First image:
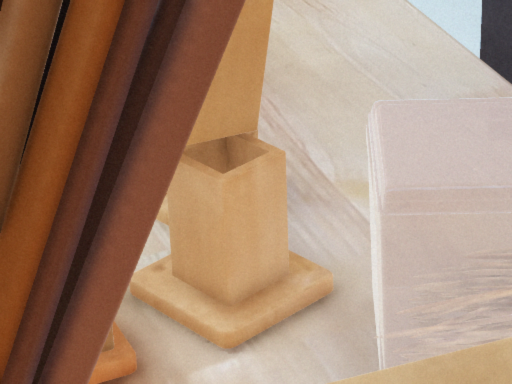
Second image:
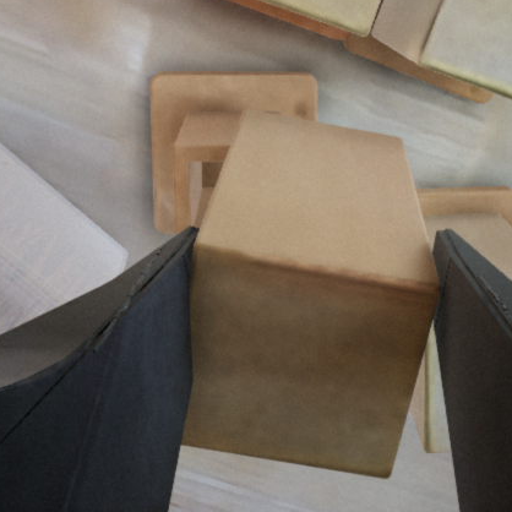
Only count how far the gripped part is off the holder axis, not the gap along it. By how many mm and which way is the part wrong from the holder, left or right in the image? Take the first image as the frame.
16.0 mm left
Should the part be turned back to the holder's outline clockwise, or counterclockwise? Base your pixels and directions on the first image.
counterclockwise
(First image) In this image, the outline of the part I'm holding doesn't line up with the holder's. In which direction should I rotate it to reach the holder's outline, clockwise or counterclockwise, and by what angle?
Counterclockwise, 9.4°.
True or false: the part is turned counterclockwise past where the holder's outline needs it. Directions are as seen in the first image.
False
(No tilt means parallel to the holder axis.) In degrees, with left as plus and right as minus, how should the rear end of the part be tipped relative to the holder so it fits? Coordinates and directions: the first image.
+8.3°
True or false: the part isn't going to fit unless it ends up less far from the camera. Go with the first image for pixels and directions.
True
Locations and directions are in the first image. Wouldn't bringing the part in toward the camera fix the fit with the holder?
Yes
